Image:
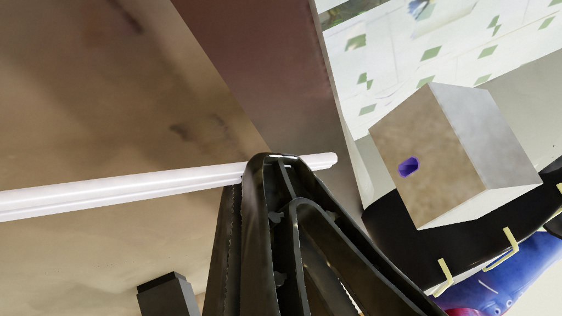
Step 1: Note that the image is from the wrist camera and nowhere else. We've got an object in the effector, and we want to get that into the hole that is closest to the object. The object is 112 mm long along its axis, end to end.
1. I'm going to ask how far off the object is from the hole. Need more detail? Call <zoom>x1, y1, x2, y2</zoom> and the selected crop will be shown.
<zoom>250, 80, 440, 270</zoom>
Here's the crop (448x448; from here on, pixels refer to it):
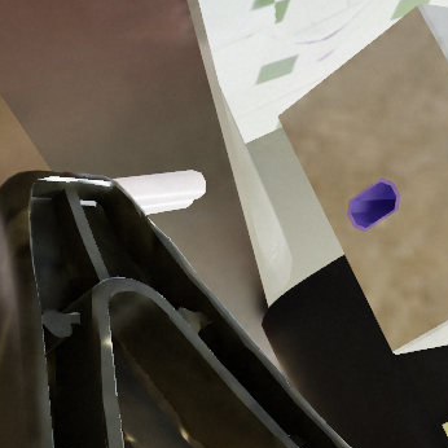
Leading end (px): [189, 188]
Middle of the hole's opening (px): [373, 204]
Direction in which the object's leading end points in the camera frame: [0.70, -0.09, 0.71]
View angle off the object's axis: 40°
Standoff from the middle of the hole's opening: 32.1 mm
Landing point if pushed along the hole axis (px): [359, 183]

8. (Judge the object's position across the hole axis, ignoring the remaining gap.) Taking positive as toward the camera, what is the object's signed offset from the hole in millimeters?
-1.9 mm

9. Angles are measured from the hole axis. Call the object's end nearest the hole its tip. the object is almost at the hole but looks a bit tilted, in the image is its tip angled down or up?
its tip is angled up.

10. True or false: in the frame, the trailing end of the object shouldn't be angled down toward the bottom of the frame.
True

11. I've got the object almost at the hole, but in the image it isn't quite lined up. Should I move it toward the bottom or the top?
bottom

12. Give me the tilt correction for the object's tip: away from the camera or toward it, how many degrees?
Toward the camera, 2°

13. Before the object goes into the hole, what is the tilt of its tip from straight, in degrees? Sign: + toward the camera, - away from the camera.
-2°
